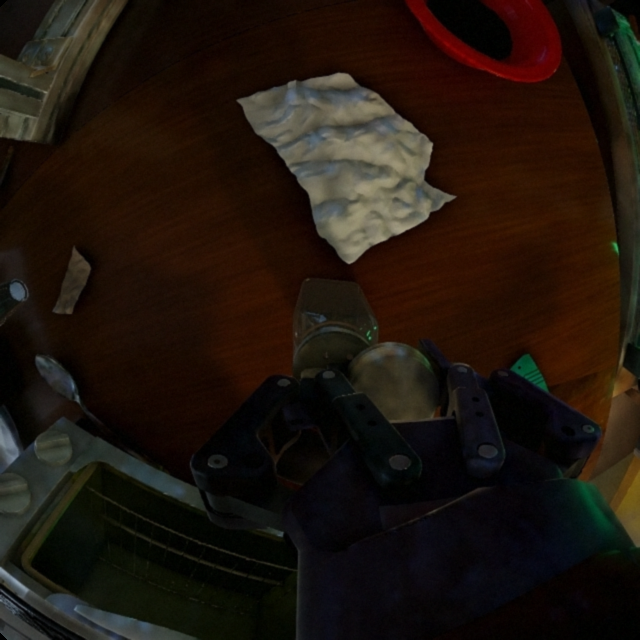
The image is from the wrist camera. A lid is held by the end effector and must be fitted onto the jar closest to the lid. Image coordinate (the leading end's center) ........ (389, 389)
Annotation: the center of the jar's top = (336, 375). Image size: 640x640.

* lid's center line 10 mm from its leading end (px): (394, 399)
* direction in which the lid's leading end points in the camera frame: [0.00, -0.26, 0.96]
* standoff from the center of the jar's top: 2.5 mm
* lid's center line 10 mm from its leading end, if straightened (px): (394, 400)
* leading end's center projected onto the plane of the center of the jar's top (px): (388, 386)

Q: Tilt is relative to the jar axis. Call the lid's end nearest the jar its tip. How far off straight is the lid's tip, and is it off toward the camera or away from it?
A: 2°, away from the camera

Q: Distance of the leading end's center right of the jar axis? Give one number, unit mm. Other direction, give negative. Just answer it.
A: 21.8

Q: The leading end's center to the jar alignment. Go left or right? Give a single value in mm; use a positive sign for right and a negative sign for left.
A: -21.8

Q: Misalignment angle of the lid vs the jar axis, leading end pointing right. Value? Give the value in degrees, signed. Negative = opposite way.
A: 0

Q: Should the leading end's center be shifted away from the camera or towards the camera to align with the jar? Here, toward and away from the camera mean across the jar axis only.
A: towards
